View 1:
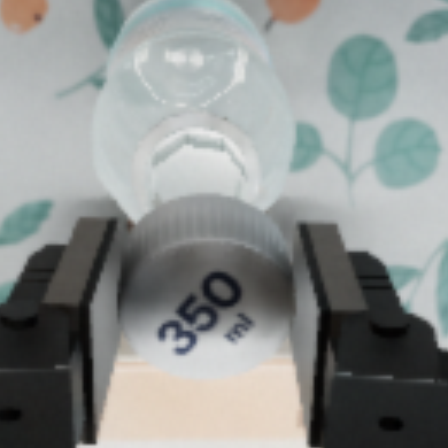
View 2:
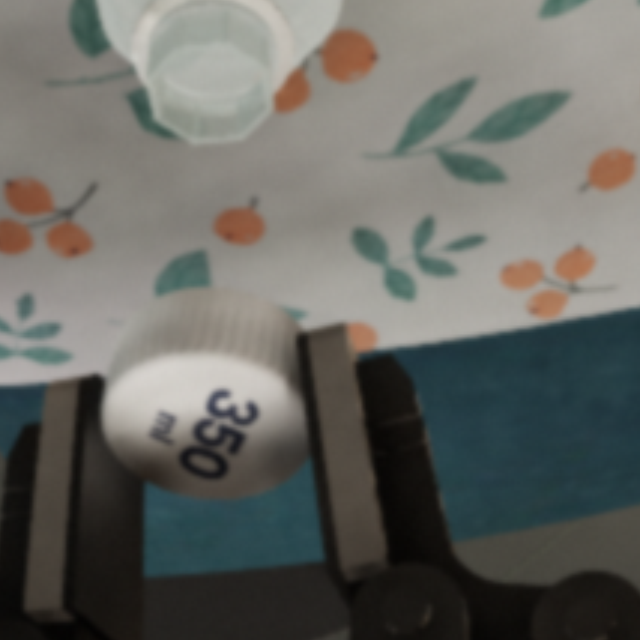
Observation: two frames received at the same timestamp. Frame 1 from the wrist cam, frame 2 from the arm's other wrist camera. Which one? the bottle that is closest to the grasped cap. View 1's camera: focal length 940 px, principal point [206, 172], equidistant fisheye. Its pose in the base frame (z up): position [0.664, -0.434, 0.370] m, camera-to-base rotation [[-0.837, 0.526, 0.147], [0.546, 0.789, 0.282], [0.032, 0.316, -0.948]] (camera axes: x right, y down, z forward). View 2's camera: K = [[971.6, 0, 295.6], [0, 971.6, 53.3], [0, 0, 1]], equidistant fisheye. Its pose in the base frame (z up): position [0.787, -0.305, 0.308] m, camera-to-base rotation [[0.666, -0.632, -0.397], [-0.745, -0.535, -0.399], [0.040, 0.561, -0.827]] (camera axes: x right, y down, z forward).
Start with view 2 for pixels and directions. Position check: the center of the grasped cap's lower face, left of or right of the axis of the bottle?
right

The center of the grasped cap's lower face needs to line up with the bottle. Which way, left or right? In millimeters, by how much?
left, 2.5 mm

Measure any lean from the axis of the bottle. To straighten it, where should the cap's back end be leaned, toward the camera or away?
It should be leaned away from the camera.

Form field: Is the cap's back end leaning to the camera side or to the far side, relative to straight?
The back end leans 10° to the camera side.

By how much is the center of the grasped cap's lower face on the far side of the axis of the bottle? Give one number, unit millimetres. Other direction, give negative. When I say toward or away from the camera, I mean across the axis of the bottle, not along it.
6.8
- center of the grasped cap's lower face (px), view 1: [204, 265]
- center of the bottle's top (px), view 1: [197, 194]
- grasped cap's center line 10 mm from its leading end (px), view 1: [206, 299]
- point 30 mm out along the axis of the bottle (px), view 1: [200, 244]
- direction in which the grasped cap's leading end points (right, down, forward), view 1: [-0.04, -0.48, 0.88]
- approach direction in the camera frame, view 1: [-0.03, -0.32, 0.95]
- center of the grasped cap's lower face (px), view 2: [215, 364]
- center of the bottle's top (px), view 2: [210, 95]
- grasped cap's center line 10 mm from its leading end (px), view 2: [209, 412]
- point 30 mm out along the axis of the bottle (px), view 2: [204, 206]
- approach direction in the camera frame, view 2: [-0.04, -0.56, 0.83]
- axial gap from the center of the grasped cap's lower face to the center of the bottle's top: 56.8 mm
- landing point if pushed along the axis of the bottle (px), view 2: [222, 124]
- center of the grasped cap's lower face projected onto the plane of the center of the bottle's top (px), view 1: [197, 165]

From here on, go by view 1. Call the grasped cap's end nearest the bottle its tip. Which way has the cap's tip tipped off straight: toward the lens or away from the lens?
Toward the lens, by 10°.
